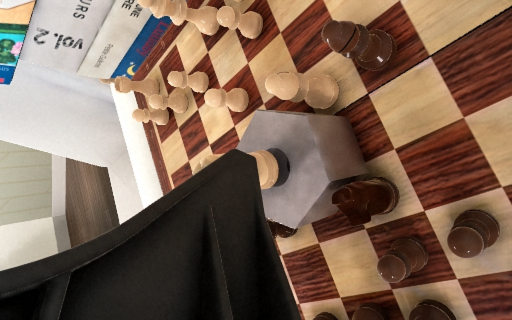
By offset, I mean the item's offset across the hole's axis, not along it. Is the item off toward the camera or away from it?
away
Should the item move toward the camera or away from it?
toward
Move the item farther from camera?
No
